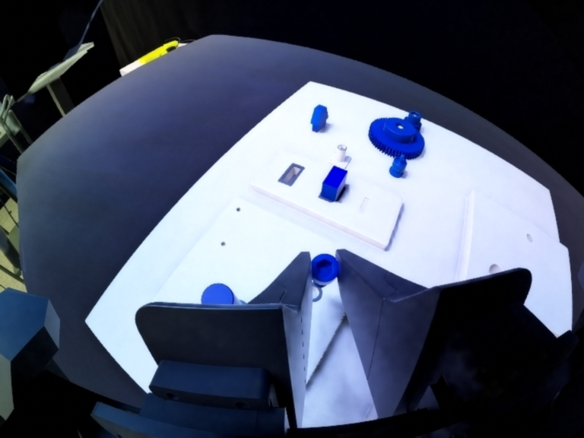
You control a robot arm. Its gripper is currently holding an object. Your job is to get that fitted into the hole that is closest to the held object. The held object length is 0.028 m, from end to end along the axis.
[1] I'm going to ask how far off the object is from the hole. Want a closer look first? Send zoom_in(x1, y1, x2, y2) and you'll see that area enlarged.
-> zoom_in(270, 230, 370, 330)
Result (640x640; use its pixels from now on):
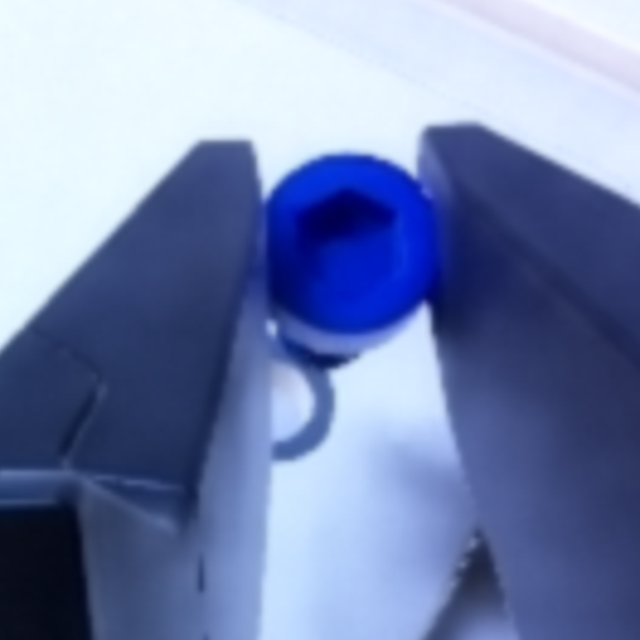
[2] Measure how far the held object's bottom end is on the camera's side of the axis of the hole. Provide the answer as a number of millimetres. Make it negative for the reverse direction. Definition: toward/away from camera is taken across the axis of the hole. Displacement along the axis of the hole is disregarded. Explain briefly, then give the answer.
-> Leading end at [323, 323], hole at [268, 399]
Gap along the axis ≈ 24.8 mm
Pushed straight in, it lands at [298, 407]
Its miss has a component of 0.8 px towards the camera
Scale that way ≈ 9.78 px/mm
Offset = 0.8 / 9.78 = 0.1 mm
=> 0.1
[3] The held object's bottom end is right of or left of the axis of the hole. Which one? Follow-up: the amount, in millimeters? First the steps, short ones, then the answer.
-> Leading end at [323, 323], hole at [268, 399]
Gap along the axis ≈ 24.8 mm
Pushed straight in, it lands at [298, 407]
Its miss has a component of 31.5 px right
Scale that way ≈ 10.31 px/mm
Offset = 31.5 / 10.31 = 3.1 mm
=> 3.1 mm right
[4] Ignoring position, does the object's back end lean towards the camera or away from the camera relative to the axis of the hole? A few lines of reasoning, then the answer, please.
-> If it were straight, the object would be seen about 20° from end-on
It's seen about 12° from end-on
Its back end leans 20 - 12 = 8° towards the camera, so its leading end points away from the camera
=> towards
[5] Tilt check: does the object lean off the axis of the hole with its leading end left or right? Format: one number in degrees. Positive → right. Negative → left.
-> 0
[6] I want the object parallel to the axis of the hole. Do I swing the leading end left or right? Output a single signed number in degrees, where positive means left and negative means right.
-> 0
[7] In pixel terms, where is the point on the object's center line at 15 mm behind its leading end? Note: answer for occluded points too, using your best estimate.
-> [336, 284]
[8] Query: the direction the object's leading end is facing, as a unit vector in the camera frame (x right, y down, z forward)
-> [0.05, 0.42, 0.90]
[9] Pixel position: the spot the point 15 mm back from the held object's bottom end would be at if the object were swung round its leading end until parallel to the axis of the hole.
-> [343, 255]
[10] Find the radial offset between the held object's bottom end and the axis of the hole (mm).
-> 3.1
